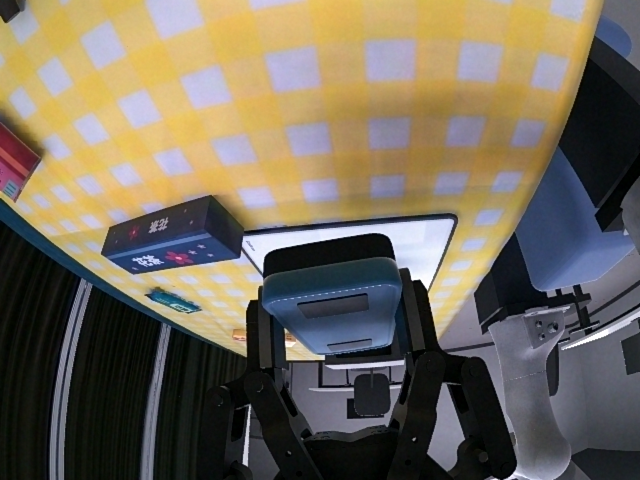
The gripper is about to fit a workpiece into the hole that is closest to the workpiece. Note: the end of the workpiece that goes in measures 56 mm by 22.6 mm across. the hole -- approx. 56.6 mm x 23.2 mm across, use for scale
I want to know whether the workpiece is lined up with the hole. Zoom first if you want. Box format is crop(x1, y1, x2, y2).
crop(250, 210, 450, 410)
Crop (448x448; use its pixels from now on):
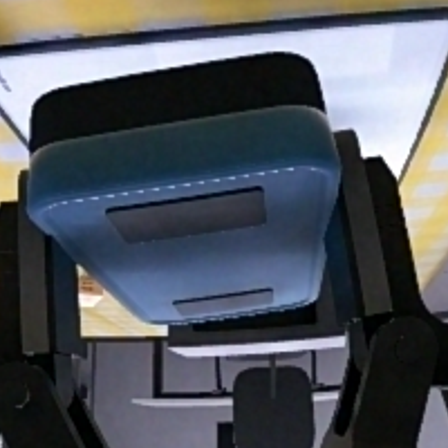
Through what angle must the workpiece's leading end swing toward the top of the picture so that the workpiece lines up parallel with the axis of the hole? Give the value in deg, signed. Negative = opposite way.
+2
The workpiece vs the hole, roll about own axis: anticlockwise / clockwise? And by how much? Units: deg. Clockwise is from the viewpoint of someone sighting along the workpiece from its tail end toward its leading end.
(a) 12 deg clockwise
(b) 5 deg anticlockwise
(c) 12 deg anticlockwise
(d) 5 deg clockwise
b
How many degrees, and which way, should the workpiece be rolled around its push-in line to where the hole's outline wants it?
5° clockwise.
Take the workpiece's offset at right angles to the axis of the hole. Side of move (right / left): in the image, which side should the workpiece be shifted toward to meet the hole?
Left
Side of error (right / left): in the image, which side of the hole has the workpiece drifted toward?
Right
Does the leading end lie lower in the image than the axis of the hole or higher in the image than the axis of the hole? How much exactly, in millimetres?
lower, 9.5 mm
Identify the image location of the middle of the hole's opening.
(253, 304)
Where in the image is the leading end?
(226, 285)
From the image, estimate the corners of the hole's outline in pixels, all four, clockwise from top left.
(192, 284), (314, 274), (317, 323), (192, 332)
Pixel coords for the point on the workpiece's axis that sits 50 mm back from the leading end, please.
(209, 237)
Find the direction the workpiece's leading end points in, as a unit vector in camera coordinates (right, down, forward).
[0.18, 0.54, 0.82]
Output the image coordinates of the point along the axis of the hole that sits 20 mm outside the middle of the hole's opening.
(247, 296)
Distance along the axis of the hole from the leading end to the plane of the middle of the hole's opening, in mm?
Unclear from nearly end-on: roughly 77 to 108 mm. A look from the side would help.
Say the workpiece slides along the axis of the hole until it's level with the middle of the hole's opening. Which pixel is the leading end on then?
(259, 324)
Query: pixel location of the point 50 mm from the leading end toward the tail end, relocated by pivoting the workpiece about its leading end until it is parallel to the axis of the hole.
(193, 244)
